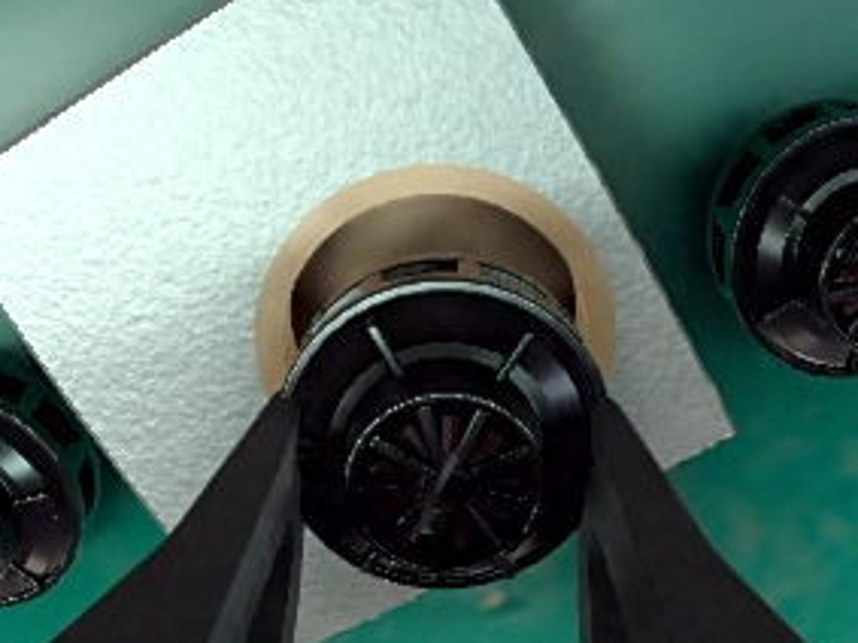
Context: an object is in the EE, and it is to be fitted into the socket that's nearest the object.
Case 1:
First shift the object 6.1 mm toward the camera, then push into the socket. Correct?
Not yet. Swing the object's tail end 5° away from the camera, pivoting on its leading end. Then make that move, and slide it straight in.
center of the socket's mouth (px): (435, 342)
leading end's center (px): (442, 400)
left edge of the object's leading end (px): (291, 410)
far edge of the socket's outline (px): (445, 476)
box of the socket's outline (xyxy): [282, 193, 586, 476]
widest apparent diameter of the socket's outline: 305 px
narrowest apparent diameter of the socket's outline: 281 px
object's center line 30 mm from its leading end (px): (446, 503)
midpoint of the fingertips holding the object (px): (444, 430)
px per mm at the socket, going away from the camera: 7.2
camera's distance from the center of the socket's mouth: 14.4 cm
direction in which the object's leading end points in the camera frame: [0.05, -0.22, 0.97]
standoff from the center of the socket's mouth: 4.6 mm
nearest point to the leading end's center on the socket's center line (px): (436, 356)
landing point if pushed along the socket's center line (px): (441, 385)
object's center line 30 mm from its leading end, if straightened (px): (451, 525)
